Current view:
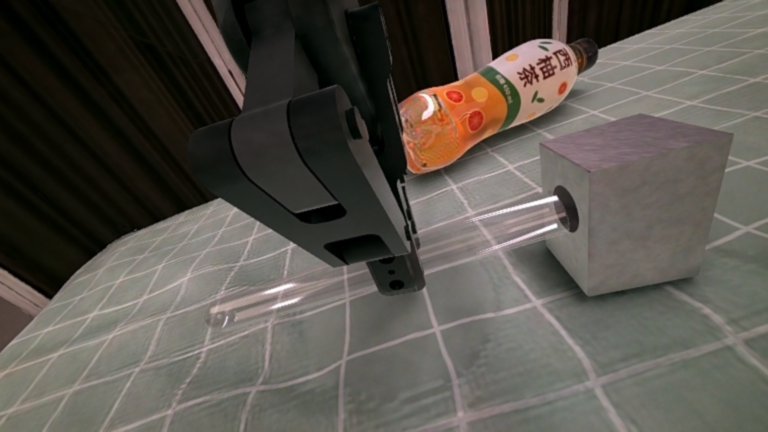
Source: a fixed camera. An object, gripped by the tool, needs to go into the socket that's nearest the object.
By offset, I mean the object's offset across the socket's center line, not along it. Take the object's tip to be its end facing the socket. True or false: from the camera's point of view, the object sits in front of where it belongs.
False
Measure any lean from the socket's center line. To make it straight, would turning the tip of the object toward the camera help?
No
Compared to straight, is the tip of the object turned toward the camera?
Yes
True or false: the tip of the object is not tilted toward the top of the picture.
False
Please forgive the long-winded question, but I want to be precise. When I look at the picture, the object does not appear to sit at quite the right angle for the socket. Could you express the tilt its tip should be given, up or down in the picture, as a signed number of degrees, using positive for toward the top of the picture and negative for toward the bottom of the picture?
-3.6°
